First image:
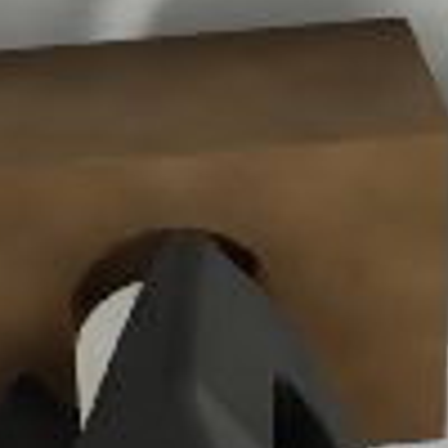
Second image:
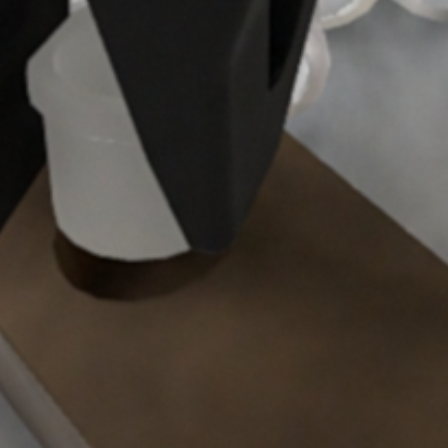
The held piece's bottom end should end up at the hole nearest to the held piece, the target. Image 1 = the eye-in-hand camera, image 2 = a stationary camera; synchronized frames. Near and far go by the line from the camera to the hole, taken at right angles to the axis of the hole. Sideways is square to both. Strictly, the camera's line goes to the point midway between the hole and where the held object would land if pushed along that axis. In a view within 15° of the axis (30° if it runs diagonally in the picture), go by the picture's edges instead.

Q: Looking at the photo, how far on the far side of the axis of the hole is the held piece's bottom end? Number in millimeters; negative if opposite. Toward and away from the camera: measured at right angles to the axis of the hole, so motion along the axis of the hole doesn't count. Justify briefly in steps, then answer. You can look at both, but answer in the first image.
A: The first image: leading end at [173, 338], hole at [172, 316]
The second image: leading end at [147, 203], hole at [148, 224]
Let g be the gap along the axis, d the offset away from the first image's camera, and s the offset to the right in the first image
s ≈ -0.3 mm
In the first image it looks 1.8 mm out along the axis: 0.57 g + 0.82 d = 1.8
In the second image it looks 0.4 mm across the axis (right is positive): 0.91 d - 0.42 s = 0.4
Solving: g = 2.7 mm, d = 0.3 mm
Answer: 0.3
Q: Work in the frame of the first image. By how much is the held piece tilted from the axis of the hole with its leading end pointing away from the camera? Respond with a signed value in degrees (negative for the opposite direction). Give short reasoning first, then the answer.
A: If it were straight, the held piece would be seen about 36° from end-on
It's seen about 49° from end-on
Its rear end leans 49 - 36 = 13° away from the camera, so its leading end points toward the camera
Answer: -13
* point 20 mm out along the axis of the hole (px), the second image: [97, 66]
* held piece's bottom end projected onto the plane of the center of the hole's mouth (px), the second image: [153, 223]
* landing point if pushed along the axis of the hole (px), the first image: [170, 319]
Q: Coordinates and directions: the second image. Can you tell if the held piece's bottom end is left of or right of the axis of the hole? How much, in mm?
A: 0.4 mm right
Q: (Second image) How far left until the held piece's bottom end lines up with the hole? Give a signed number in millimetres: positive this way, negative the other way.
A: 0.4
